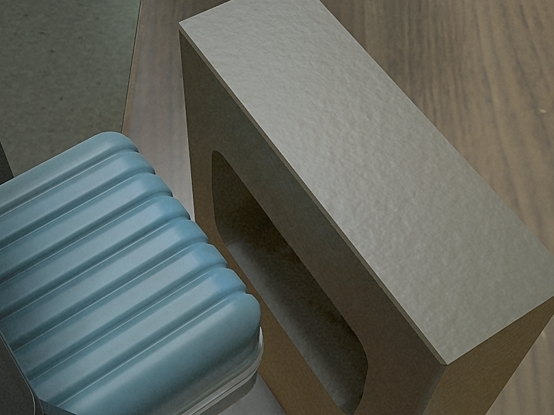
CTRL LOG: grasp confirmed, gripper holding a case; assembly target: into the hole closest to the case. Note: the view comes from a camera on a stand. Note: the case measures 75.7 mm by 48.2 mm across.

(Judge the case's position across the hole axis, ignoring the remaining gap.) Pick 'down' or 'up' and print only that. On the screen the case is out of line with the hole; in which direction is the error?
up
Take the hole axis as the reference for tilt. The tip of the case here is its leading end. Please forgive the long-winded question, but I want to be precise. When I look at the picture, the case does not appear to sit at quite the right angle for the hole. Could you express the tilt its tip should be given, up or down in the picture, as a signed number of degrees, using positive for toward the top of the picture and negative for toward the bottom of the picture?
-3°
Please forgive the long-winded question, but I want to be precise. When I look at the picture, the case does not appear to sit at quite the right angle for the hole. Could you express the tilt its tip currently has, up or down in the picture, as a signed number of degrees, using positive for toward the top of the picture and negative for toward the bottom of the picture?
+3°
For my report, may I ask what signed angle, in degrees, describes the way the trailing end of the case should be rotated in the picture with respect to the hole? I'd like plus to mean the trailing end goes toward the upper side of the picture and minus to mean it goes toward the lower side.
+3°
